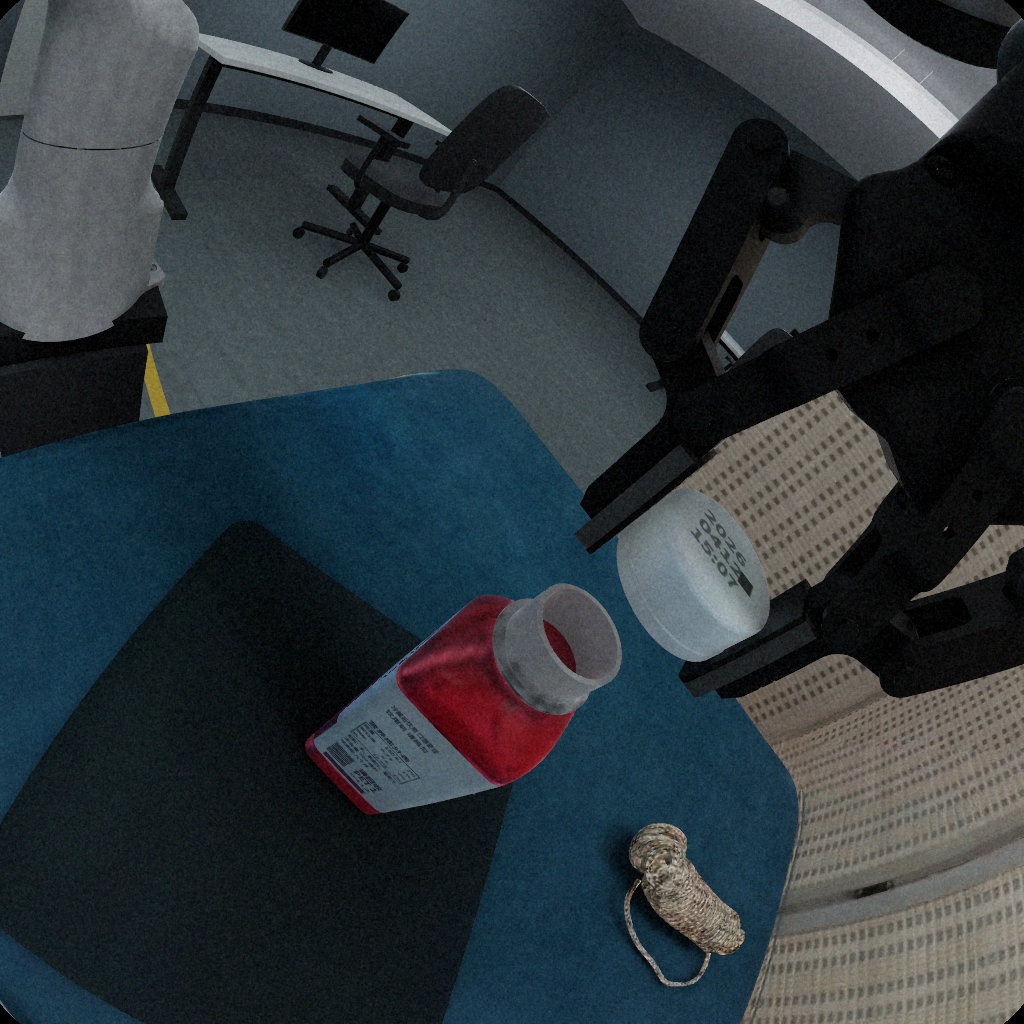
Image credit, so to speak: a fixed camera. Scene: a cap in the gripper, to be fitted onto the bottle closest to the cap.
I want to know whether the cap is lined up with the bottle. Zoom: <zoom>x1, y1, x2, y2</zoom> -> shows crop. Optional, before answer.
<zoom>470, 480, 800, 810</zoom>
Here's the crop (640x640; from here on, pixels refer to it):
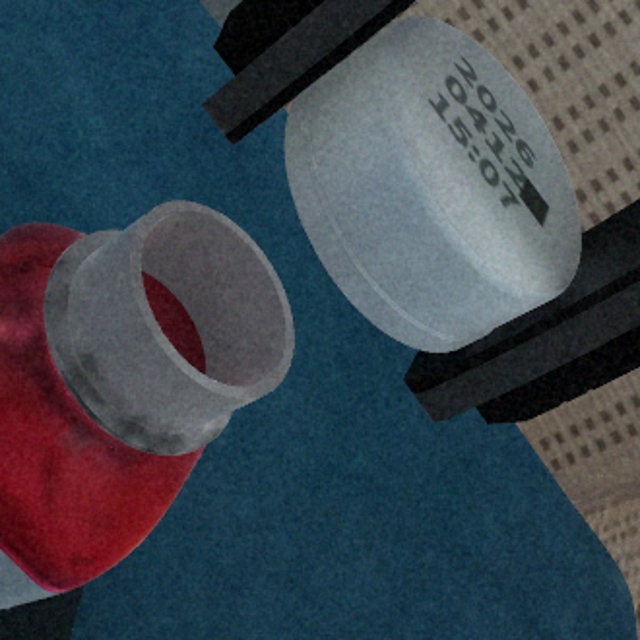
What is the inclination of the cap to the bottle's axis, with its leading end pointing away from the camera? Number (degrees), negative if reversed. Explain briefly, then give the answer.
If it were straight, the cap would be seen about 64° from end-on
It's seen about 58° from end-on
Its back end leans 64 - 58 = 6° toward the camera, so its leading end points away from the camera
So: +6
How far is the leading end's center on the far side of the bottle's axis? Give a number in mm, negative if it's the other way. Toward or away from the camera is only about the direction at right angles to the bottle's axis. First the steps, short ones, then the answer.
Leading end at (395, 209), bottle at (218, 295)
Gap along the axis ≈ 34.4 mm
Pushed straight on, it lands at (220, 317)
Its miss has a component of 10.0 px toward the camera
Scale that way ≈ 4.1 px/mm
Offset = 10.0 / 4.1 = 2.4 mm
So: -2.4
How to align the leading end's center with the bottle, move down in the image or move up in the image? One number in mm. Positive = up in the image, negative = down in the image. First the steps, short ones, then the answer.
Leading end at (395, 209), bottle at (218, 295)
Gap along the axis ≈ 34.4 mm
Pushed straight on, it lands at (220, 317)
Its miss has a component of 19.5 px down in the image
Scale that way ≈ 6.5 px/mm
Offset = 19.5 / 6.5 = 3.0 mm
So: +3.0
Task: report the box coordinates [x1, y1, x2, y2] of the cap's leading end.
[282, 78, 489, 353]
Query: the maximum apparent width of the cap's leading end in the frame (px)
304
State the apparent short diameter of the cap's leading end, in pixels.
162
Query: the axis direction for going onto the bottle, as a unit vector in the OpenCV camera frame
[-0.58, 0.56, 0.59]
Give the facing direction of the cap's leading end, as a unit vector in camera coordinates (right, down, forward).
[-0.53, 0.53, 0.66]
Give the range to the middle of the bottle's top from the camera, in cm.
14.7 cm
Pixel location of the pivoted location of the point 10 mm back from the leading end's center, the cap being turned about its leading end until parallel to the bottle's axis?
(454, 170)
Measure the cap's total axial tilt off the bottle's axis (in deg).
5
